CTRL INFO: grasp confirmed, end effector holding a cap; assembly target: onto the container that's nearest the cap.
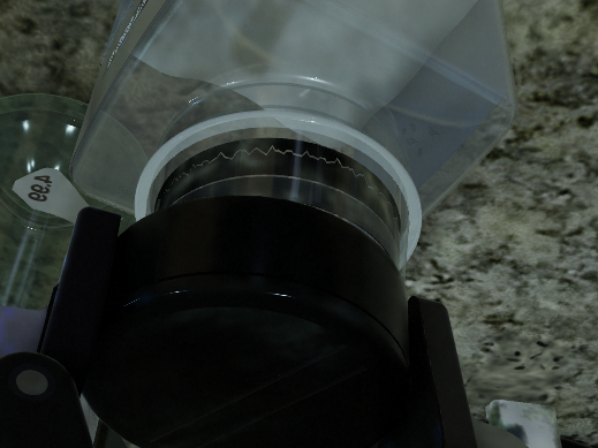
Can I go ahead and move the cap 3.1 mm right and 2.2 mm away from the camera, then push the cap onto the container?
Yes. It's already straight, so go ahead.
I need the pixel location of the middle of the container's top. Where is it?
(271, 286)
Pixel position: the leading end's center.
(253, 299)
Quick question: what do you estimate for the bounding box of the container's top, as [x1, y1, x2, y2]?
[138, 194, 404, 362]
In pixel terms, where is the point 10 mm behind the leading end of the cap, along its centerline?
(247, 346)
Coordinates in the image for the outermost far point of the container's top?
(263, 362)
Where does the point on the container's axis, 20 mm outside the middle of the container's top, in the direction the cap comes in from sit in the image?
(263, 379)
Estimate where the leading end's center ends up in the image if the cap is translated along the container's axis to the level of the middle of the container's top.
(255, 276)
